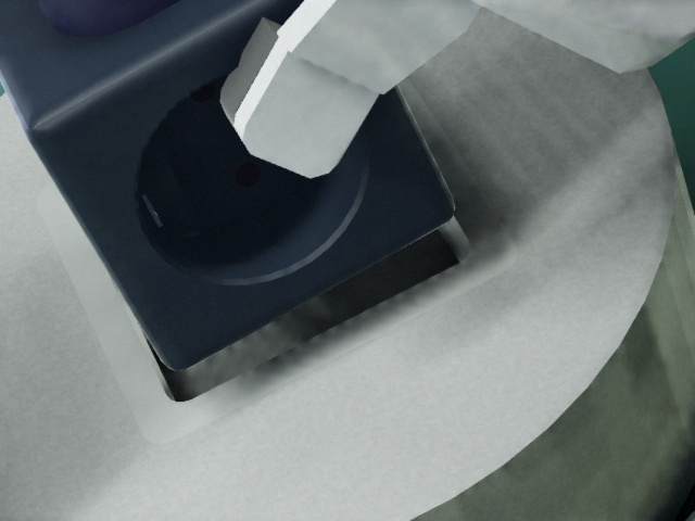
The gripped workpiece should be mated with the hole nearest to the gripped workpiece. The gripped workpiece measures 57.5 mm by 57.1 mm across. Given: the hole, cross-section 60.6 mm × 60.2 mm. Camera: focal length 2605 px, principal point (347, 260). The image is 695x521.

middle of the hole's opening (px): (267, 224)
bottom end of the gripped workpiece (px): (275, 228)
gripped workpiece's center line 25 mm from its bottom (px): (217, 122)
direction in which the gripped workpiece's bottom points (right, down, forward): [0.39, 0.73, 0.56]
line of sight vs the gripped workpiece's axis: 57°
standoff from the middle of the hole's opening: 8 mm
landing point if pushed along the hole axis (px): (287, 255)
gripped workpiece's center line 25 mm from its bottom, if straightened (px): (233, 135)
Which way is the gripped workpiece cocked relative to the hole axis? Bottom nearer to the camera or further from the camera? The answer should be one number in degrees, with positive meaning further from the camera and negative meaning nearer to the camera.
-12
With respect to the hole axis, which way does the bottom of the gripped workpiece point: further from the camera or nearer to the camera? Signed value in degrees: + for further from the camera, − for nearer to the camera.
-12
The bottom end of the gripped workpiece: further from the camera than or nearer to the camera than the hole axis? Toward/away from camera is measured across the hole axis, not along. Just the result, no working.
nearer
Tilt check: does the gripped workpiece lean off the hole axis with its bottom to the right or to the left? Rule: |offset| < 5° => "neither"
neither
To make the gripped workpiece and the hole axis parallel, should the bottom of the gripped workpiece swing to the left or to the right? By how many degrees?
3° left
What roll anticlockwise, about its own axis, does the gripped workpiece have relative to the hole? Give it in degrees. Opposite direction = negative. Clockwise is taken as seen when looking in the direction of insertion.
1
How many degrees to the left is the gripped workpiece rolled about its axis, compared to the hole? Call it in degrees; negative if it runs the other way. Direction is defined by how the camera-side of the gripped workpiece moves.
-1
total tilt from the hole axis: 13°
